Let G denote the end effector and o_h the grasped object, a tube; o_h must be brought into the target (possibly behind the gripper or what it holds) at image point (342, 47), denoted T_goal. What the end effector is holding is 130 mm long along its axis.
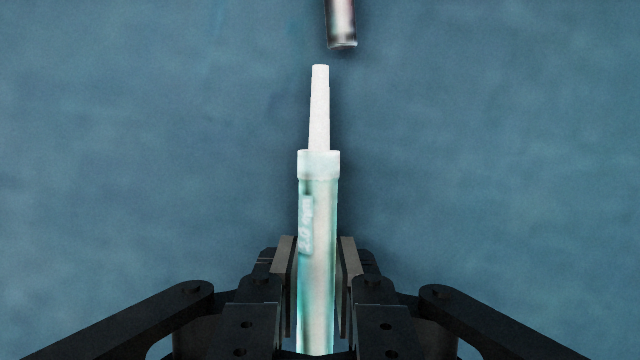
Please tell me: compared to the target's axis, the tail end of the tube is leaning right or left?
Left

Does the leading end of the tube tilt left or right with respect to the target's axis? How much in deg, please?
6° right

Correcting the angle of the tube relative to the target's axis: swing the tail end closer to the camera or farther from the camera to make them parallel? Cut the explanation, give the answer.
Farther

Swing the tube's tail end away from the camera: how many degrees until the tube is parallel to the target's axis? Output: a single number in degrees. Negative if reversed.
4

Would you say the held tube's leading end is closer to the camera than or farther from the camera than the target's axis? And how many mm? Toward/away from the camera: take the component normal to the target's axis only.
Can't tell exactly from this view: probably between 8.0 mm closer and 4.0 mm farther. A closer look or another angle would help.
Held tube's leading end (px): (320,65)
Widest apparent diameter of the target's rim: 26 px
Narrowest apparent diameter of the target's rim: 3 px
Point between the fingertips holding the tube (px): (316,266)
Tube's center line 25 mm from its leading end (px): (319,135)

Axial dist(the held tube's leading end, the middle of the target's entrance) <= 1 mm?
No
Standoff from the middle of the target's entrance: 5.8 mm
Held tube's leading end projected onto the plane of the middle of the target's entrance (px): (319,48)
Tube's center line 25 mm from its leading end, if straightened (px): (326,134)
